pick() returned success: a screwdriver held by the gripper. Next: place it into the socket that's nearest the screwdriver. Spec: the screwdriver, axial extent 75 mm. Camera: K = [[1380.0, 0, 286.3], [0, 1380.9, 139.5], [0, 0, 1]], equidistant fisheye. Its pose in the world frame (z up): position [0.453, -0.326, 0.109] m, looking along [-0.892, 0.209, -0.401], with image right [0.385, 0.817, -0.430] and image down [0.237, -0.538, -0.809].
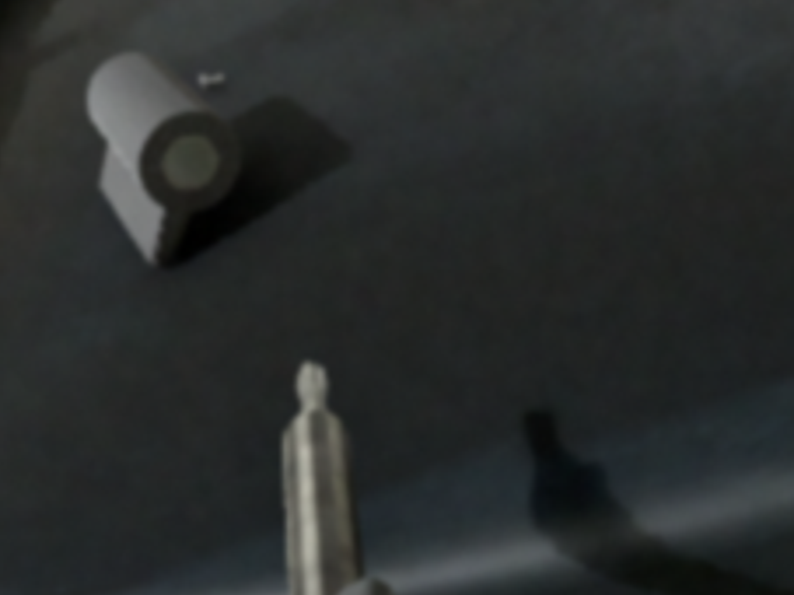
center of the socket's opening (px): (190, 162)
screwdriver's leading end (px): (310, 366)
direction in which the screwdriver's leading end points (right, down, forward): [-0.03, -0.38, 0.93]
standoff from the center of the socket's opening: 88 mm
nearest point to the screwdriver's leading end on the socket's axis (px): (381, 377)
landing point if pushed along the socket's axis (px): (139, 151)
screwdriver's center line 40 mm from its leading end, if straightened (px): (455, 544)

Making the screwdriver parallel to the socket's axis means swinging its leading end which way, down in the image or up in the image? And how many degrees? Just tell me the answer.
down, 5°

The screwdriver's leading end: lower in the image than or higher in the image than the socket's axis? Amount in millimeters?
higher, 3 mm

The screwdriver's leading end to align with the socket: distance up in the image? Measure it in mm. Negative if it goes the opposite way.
-3

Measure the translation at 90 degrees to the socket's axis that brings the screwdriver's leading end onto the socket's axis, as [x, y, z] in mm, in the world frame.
[0.5, 6.7, -6.8]

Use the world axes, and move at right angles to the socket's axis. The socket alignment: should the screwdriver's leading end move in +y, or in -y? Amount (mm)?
+y, 7 mm

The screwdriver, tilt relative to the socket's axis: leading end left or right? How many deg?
right, 17°

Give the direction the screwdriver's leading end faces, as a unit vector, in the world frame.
[-0.93, 0.37, -0.05]

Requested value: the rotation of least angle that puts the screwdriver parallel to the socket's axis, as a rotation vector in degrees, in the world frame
[0, 3, 18]
